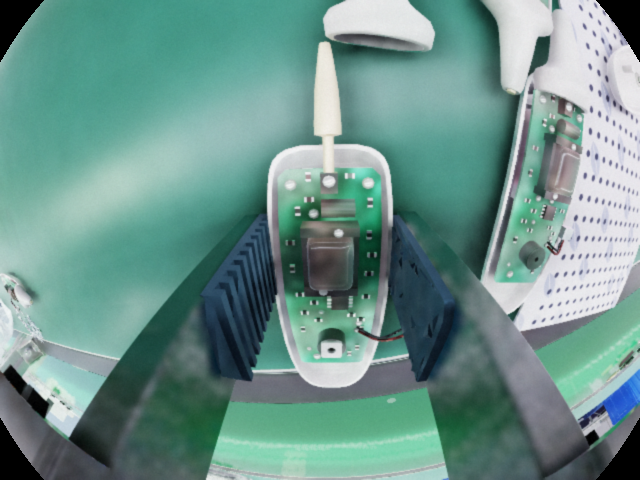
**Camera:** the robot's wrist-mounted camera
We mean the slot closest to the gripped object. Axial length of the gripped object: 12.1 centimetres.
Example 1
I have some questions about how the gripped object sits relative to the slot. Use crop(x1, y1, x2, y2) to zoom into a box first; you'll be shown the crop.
crop(120, 0, 470, 350)
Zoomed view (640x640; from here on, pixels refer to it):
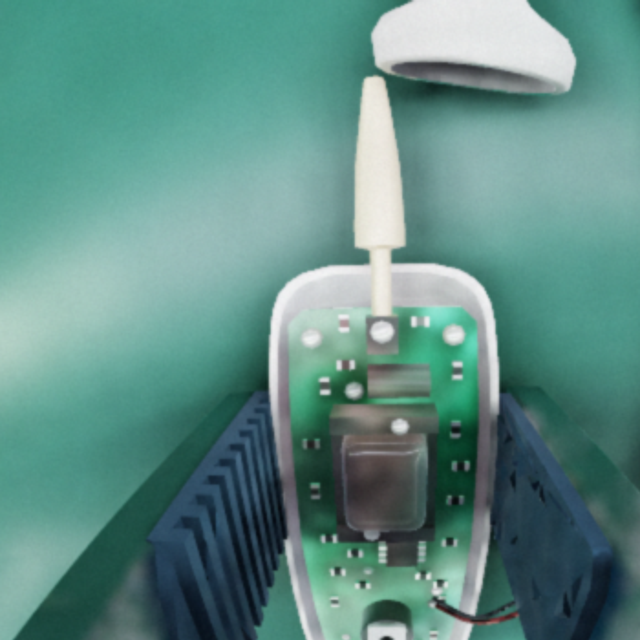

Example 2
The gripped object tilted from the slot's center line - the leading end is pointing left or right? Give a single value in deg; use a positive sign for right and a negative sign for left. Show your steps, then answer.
Leading end at (374, 79)
50 mm back along its center line: (384, 424)
If it were straight, that would be at (356, 411)
The difference has a component of 30.6 px right
At about 6.58 px/mm, that's 30.6 / 6.58 = 4.7 mm
Its back end leans asin(4.7 / 50) = 5° that way, so its leading end points left
So: -5

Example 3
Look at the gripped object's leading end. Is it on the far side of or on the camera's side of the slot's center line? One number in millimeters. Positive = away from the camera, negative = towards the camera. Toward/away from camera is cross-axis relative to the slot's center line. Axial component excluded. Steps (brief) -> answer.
Leading end at (374, 79), slot at (474, 76)
Gap along the axis ≈ 0.9 mm
Pushed straight in, it lands at (374, 74)
Its miss has a component of 5.3 px away from the camera
Scale that way ≈ 2.15 px/mm
Offset = 5.3 / 2.15 = 2.5 mm
So: 2.5

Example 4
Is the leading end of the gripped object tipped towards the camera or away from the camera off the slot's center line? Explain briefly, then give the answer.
If it were straight, the gripped object would be seen about 73° from end-on
It's seen about 67° from end-on
Its back end leans 73 - 67 = 6° towards the camera, so its leading end points away from the camera
So: Away
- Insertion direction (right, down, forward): [0.05, -0.89, -0.46]
